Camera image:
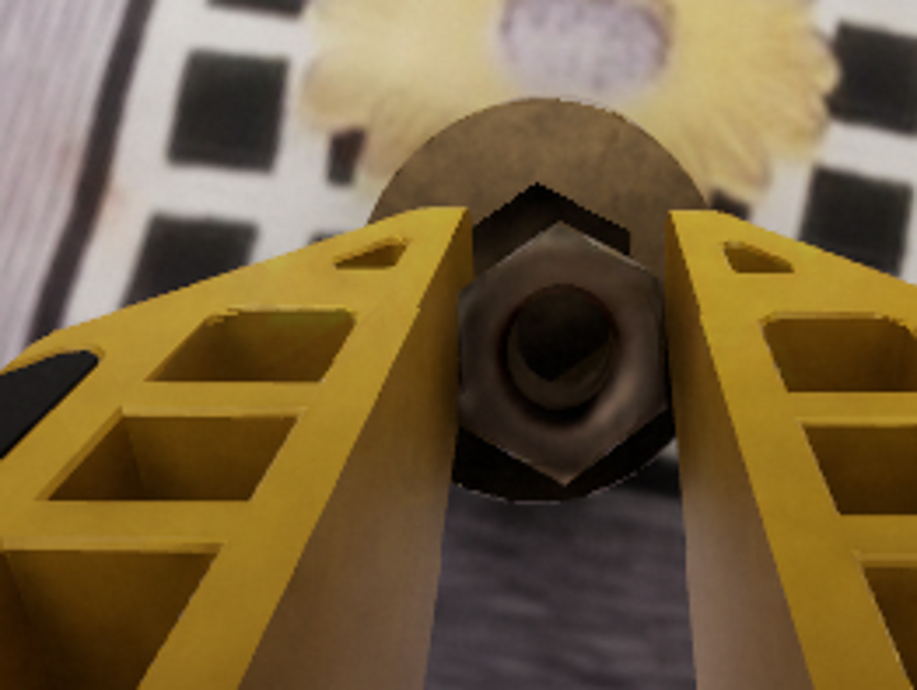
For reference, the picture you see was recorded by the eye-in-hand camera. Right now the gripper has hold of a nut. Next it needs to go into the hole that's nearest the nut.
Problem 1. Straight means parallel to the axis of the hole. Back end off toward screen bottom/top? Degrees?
Toward screen top, 6.8°
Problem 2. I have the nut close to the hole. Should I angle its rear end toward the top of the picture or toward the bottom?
Bottom
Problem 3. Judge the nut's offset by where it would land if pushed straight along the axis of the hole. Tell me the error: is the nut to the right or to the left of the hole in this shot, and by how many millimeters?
To the right, 2.5 millimeters
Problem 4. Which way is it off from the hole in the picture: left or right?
Right
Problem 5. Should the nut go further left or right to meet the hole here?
left
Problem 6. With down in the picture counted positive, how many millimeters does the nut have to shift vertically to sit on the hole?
-3.0 mm
